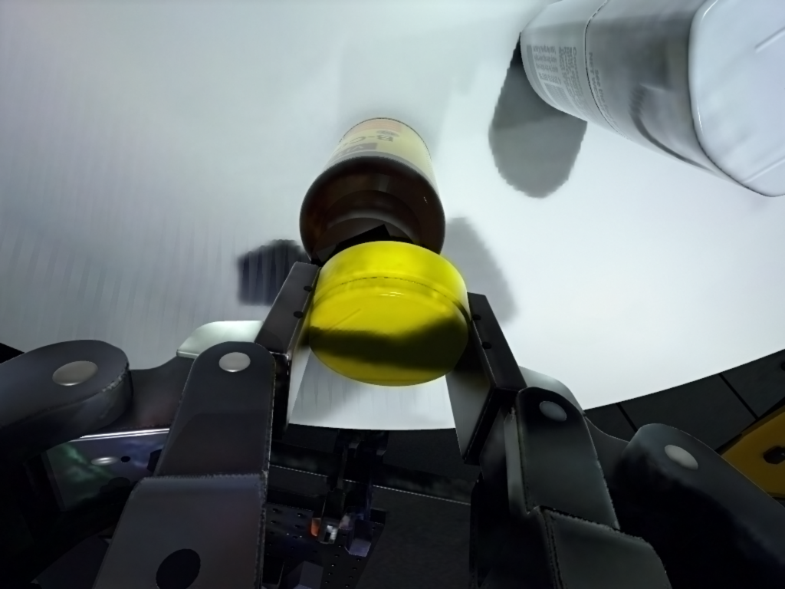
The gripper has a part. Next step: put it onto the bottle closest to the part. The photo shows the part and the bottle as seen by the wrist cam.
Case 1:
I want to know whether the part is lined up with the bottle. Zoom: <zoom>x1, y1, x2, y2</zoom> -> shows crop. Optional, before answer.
<zoom>290, 180, 530, 420</zoom>
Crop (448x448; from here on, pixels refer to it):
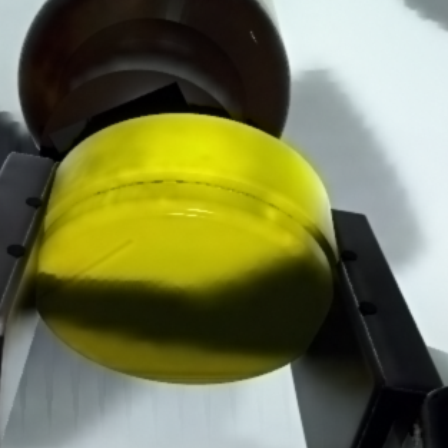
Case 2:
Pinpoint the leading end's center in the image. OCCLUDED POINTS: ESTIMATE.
[188, 223]
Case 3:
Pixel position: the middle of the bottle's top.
[142, 167]
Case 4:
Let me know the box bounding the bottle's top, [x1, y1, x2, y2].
[39, 69, 245, 250]
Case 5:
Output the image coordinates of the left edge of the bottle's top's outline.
[37, 156]
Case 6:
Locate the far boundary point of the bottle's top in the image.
[136, 251]
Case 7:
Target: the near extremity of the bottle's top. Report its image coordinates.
[150, 68]
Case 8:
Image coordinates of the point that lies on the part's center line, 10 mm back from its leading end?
[182, 279]
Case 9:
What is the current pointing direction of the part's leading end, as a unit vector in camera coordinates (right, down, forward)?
[0.07, -0.73, 0.68]
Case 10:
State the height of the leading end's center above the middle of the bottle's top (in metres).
0.0102
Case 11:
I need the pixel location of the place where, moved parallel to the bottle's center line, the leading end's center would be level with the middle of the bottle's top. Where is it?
[190, 186]
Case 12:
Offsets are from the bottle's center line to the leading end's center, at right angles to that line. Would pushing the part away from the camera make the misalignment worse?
Yes
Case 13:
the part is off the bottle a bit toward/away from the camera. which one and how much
away, 2.4 mm
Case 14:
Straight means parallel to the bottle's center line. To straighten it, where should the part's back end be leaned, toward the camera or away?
It should be leaned toward the camera.
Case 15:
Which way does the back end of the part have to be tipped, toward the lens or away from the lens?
Toward the lens
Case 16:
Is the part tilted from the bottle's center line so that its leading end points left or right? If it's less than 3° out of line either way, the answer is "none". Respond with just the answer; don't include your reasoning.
none
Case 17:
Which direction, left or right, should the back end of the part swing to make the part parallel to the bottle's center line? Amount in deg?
1° right
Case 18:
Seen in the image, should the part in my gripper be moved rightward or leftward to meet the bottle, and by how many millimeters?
Leftward, 7.5 mm
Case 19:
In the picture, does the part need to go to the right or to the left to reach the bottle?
It needs to go to the left.
